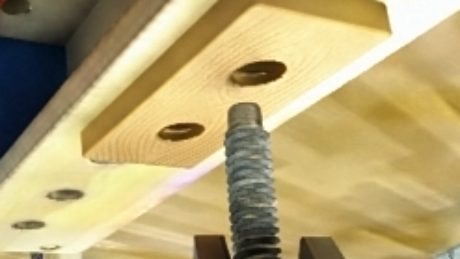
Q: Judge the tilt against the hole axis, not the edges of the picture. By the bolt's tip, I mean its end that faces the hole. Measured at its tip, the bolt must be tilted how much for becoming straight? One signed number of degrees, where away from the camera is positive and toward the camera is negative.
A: -3°
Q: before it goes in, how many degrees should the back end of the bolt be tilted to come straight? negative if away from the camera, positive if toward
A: -3°
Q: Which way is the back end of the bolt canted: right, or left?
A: It's canted left.
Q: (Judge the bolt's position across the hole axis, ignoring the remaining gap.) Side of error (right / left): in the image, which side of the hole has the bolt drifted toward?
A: Left
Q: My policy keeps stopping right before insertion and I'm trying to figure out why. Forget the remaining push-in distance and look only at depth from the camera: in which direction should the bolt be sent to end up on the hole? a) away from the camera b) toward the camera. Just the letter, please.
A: b
